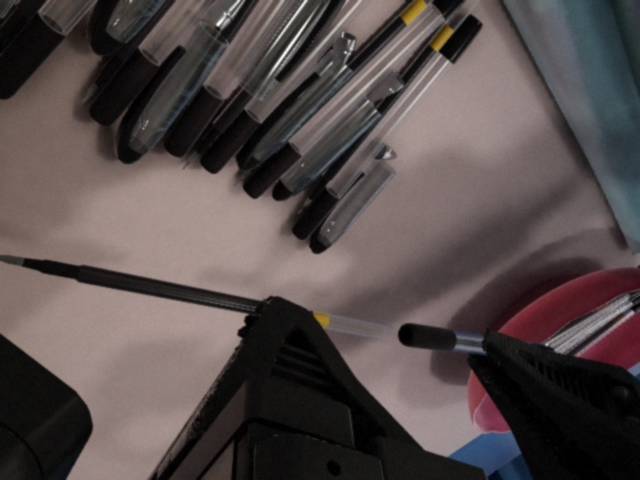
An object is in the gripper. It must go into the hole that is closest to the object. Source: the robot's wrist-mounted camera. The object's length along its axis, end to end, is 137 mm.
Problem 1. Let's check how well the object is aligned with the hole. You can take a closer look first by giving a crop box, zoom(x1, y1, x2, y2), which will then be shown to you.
zoom(330, 290, 440, 400)
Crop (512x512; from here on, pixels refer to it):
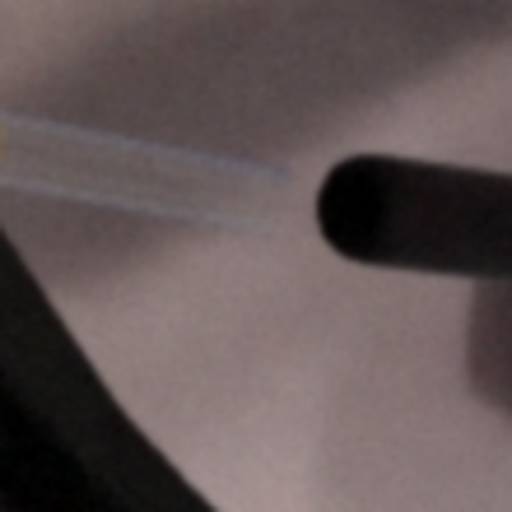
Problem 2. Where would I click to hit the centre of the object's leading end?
(279, 203)
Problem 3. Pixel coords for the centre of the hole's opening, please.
(353, 206)
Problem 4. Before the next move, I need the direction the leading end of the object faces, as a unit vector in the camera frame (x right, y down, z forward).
[0.81, 0.24, 0.54]
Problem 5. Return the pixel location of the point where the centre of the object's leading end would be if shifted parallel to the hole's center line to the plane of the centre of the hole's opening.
(349, 214)
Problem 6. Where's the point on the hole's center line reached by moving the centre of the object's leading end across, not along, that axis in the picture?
(283, 195)
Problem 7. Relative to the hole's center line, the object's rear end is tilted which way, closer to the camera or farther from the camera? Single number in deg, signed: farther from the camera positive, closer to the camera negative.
5
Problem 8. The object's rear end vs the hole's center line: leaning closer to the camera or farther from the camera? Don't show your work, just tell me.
farther
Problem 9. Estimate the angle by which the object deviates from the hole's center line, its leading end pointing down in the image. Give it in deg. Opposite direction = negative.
1
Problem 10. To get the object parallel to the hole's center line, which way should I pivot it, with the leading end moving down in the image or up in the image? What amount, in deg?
1 degree up
